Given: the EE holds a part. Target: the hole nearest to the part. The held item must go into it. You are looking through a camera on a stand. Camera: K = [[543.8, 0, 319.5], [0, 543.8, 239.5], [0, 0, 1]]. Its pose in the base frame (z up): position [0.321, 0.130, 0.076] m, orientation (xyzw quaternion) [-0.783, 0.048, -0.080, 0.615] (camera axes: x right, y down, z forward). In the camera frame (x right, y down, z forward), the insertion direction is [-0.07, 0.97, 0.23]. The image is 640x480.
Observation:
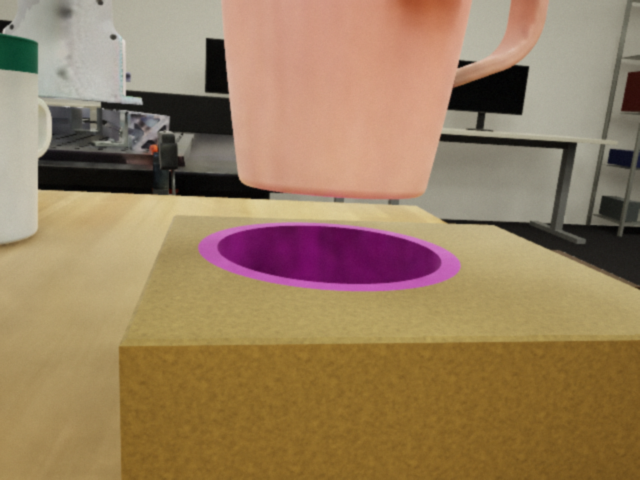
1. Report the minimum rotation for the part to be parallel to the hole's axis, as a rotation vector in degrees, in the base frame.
[3, -1, 0]
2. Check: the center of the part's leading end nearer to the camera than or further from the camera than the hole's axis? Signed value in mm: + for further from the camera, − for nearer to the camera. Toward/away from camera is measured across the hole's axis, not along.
0
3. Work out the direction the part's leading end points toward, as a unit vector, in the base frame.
[-0.01, -0.06, -1.00]
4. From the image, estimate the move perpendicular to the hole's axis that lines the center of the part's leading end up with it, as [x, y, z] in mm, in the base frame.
[0.5, -0.2, 0.0]
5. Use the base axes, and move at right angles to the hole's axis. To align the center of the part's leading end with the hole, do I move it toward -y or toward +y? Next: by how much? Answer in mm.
0 mm
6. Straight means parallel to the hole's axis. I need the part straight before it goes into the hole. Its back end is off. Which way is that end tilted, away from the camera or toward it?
Away from the camera.
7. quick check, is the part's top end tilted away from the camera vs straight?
yes
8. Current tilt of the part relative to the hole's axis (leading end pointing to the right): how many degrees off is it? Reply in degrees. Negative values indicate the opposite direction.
0
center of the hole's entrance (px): (329, 249)
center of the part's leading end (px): (331, 189)
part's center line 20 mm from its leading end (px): (337, 109)
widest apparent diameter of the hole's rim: 224 px
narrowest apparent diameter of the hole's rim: 56 px
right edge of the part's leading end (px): (423, 195)
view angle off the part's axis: 85 degrees
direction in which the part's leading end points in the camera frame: [-0.07, 0.98, 0.17]
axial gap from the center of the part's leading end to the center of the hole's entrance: 16 mm
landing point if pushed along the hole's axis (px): (327, 249)
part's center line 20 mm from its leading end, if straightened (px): (337, 109)
